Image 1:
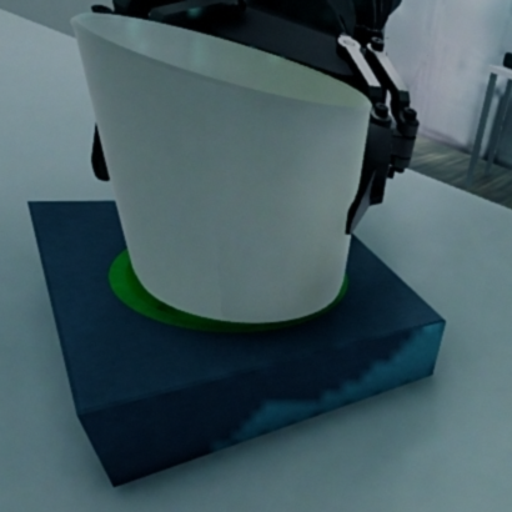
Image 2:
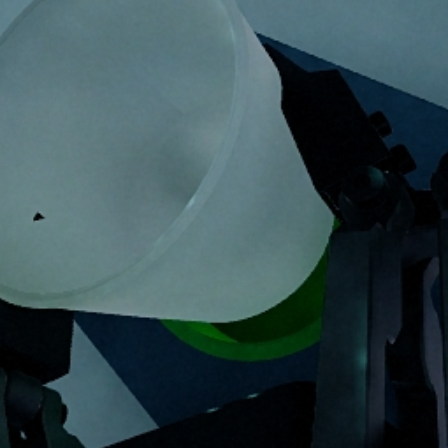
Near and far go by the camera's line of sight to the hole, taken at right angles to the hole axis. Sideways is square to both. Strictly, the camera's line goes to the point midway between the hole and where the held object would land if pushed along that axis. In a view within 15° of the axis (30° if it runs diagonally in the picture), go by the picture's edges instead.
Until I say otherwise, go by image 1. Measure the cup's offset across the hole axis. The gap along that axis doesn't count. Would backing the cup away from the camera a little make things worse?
No

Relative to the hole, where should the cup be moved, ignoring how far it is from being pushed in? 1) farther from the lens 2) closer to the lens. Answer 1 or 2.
1

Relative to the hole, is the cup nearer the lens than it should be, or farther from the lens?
Nearer

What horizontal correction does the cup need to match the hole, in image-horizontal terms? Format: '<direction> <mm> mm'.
left 2.6 mm

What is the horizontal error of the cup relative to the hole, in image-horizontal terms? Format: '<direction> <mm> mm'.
right 2.6 mm

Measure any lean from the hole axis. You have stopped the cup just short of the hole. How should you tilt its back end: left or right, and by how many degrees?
Left, 3.2°
